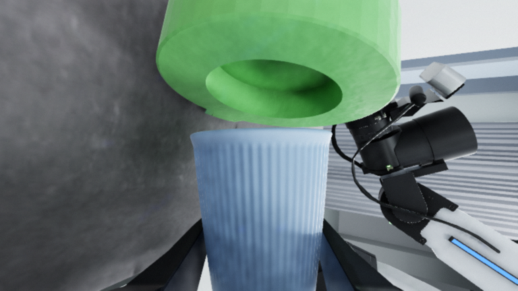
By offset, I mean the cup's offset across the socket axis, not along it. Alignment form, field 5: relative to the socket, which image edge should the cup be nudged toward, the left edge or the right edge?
Right edge
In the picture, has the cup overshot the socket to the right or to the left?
It has overshot to the left.
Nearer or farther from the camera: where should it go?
farther
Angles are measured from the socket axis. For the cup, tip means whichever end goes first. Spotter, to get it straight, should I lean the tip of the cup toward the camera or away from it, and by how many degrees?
Away from the camera, 9°
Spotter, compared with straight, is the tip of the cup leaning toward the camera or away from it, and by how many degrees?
Toward the camera, 9°
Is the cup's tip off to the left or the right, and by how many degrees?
The left, 8°
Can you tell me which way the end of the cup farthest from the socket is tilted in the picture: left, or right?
Right
